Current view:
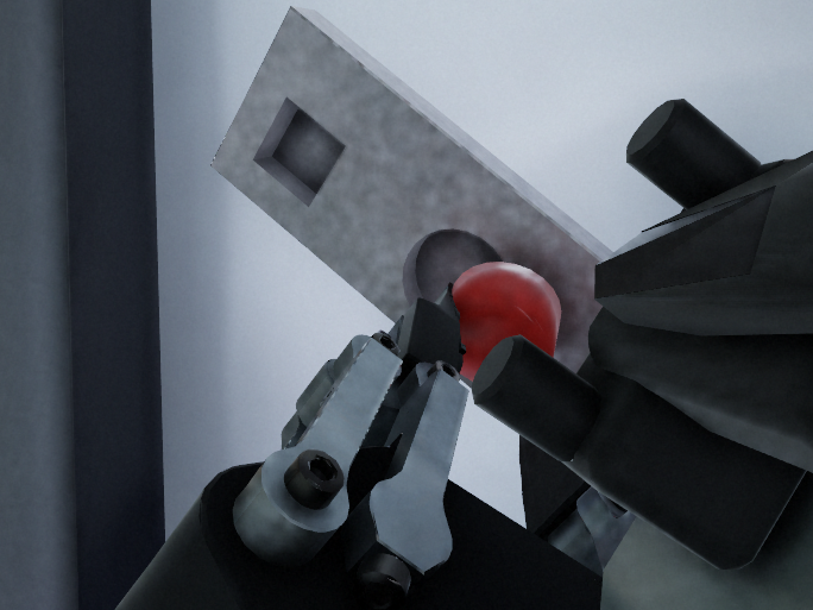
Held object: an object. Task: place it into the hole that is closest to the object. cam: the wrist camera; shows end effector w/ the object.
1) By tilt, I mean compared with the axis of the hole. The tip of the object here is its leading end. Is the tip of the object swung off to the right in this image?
No.

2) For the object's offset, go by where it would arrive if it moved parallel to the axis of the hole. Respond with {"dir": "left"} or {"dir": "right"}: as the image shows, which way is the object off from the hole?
{"dir": "right"}

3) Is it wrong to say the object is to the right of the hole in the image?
No

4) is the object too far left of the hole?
no

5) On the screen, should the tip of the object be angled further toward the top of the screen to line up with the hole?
No

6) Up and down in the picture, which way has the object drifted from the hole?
Down

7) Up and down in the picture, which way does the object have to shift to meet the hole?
Up
